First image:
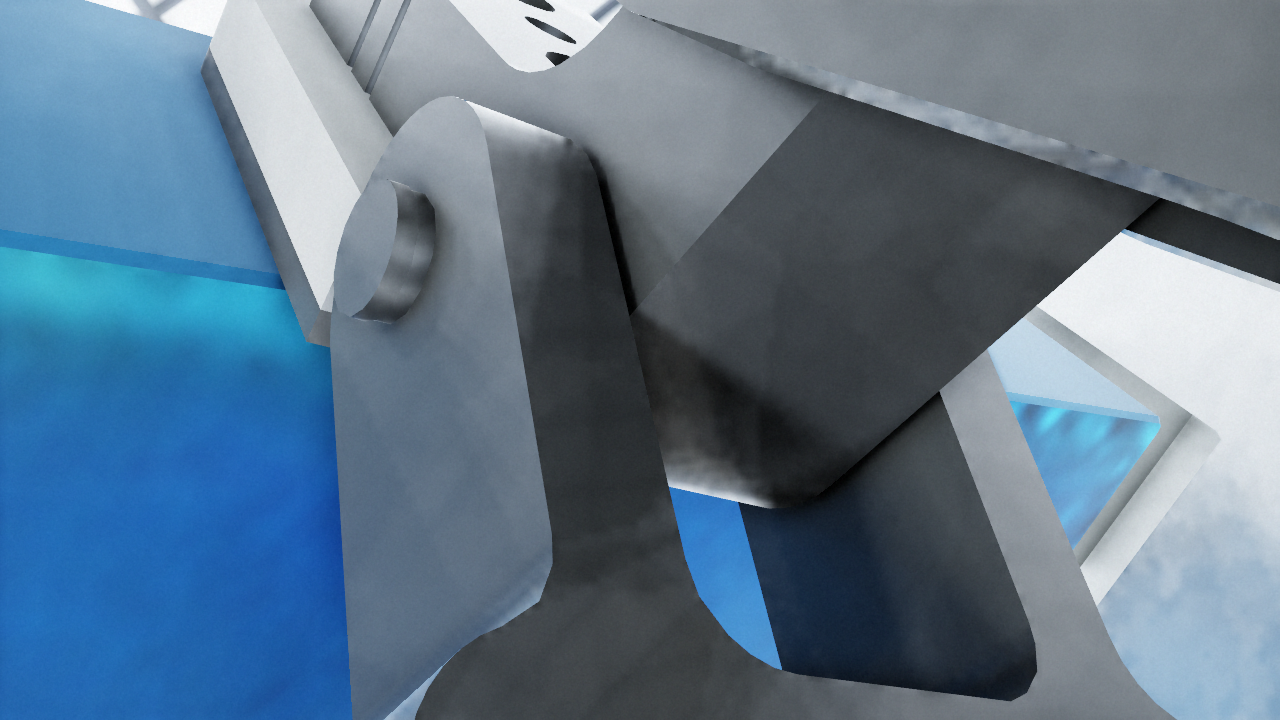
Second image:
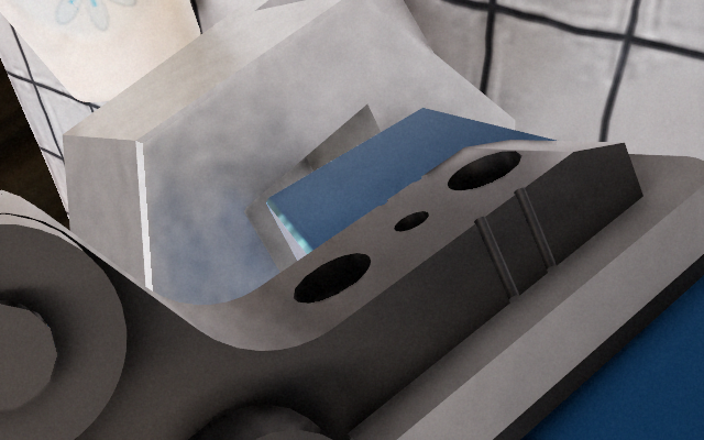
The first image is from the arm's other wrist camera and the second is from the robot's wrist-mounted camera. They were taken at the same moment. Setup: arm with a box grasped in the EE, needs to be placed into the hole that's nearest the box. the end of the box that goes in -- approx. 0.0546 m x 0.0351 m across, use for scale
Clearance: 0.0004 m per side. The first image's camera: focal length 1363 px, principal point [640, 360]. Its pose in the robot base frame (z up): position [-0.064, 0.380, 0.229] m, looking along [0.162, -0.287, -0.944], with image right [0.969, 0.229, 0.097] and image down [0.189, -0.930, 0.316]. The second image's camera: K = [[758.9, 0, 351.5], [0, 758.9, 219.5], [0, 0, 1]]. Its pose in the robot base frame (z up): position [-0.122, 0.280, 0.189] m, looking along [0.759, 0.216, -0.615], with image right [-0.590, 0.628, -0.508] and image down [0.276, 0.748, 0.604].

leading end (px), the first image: [900, 529]
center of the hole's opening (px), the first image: [970, 560]
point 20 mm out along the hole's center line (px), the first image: [841, 504]
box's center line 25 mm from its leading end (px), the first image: [758, 529]
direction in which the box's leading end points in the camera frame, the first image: [0.69, 0.09, 0.72]
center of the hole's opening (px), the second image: [364, 259]
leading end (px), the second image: [398, 267]
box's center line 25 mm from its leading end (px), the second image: [445, 309]
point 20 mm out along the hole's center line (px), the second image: [428, 275]
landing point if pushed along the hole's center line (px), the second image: [365, 259]
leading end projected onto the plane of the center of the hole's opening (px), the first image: [969, 559]
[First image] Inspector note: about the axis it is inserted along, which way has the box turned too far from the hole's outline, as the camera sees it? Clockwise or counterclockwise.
clockwise
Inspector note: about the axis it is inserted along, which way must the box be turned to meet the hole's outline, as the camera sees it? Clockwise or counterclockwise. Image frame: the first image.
counterclockwise
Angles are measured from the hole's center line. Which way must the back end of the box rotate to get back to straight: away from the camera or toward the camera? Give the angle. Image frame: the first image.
Away from the camera, 19°
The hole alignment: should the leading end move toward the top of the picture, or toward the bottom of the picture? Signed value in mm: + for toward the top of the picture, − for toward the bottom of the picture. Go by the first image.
0.0
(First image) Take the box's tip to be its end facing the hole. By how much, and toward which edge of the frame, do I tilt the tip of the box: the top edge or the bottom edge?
13° toward the bottom edge
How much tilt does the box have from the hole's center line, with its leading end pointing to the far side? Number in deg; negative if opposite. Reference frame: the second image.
20
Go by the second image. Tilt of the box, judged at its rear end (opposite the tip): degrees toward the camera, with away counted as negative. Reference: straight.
20°
